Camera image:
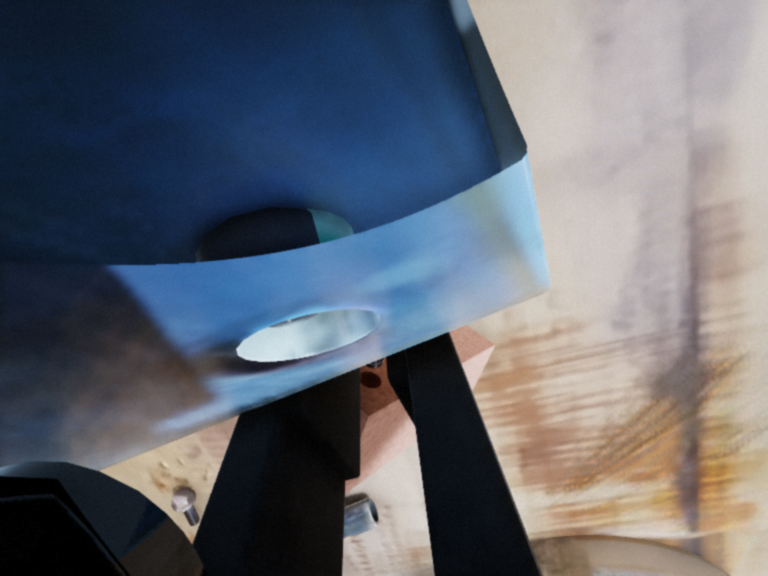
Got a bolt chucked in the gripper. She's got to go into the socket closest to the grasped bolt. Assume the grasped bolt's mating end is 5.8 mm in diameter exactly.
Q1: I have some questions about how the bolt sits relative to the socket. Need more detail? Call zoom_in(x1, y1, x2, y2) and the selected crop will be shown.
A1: zoom_in(320, 320, 420, 420)
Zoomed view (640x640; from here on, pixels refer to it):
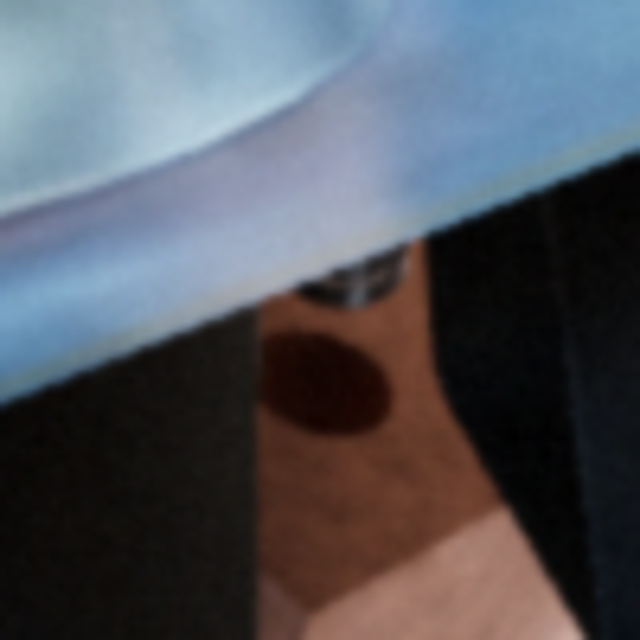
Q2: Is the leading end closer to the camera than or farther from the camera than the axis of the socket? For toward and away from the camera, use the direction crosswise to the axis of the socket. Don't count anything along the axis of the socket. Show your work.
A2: Leading end at (340, 276), socket at (319, 382)
Gap along the axis ≈ 2.3 mm
Pushed straight in, it lands at (325, 317)
Its miss has a component of 62.4 px farther from the camera
Scale that way ≈ 14.76 px/mm
Offset = 62.4 / 14.76 = 4.2 mm
Final answer: farther
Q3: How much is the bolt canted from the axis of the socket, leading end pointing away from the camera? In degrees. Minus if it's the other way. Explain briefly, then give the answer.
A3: If it were straight, the bolt would be seen about 54° from end-on
It's seen about 49° from end-on
Its back end leans 54 - 49 = 5° closer to the camera, so its leading end points farther from the camera
Final answer: 5
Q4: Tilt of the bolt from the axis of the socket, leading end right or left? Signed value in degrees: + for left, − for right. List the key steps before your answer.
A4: Leading end at (340, 276)
10 mm back along its center line: (355, 88)
If it were straight, that would be at (405, 88)
The difference has a component of 47.3 px left
At about 24.33 px/mm, that's 47.3 / 24.33 = 1.9 mm
Its back end leans asin(1.9 / 10) = 11° that way, so its leading end points right
Final answer: -11
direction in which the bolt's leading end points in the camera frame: [-0.08, 0.87, 0.49]
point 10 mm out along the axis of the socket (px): (386, 192)
